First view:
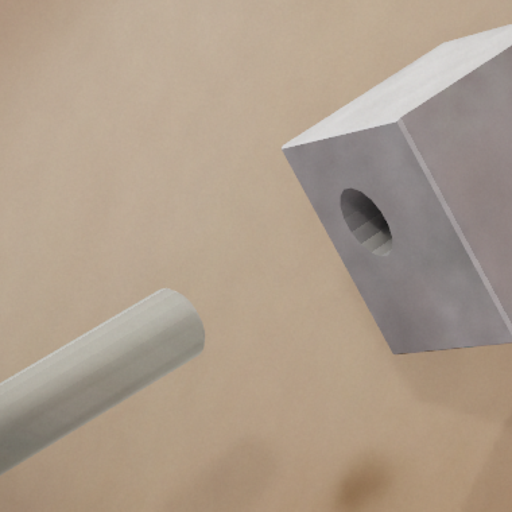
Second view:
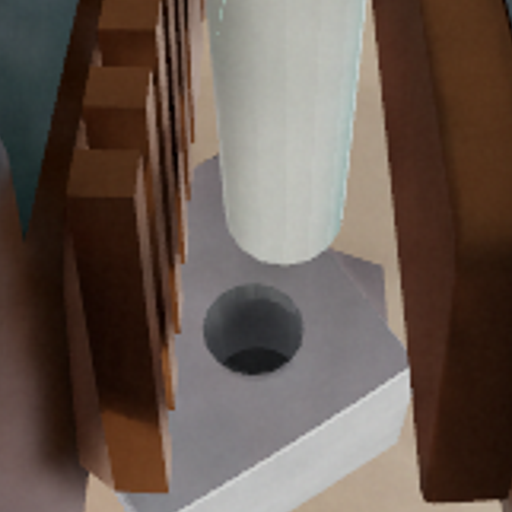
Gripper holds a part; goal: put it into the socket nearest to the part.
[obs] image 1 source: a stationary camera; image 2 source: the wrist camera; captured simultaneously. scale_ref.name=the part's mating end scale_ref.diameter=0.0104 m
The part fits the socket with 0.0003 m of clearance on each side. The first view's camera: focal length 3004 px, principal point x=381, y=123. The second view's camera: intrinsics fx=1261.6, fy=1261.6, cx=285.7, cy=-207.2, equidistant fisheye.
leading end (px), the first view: x=185, y=318
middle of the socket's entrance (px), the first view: x=366, y=222
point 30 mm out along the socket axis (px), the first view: x=206, y=329
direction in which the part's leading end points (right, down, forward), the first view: [0.75, -0.43, 0.50]
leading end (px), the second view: x=284, y=215
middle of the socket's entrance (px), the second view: x=253, y=328
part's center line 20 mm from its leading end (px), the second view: x=285, y=115
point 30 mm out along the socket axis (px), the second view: x=245, y=214
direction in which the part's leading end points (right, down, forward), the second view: [0.00, 0.67, 0.74]
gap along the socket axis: 30.7 mm
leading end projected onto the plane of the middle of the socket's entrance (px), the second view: x=285, y=332
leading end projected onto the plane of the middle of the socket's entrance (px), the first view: x=349, y=210
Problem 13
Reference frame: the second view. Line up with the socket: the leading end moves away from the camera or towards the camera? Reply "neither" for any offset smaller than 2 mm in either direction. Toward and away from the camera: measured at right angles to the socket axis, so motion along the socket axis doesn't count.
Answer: neither
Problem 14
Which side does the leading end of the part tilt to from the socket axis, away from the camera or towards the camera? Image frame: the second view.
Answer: away
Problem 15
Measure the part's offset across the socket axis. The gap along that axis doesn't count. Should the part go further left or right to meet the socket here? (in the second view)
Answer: left
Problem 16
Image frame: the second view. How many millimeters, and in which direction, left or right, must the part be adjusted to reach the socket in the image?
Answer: 3.5 mm, left
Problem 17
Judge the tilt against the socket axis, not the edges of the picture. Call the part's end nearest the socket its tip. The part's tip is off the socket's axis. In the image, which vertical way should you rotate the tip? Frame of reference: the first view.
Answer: Up
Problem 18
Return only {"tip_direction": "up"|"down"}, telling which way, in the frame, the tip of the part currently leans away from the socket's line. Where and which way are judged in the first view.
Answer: {"tip_direction": "down"}
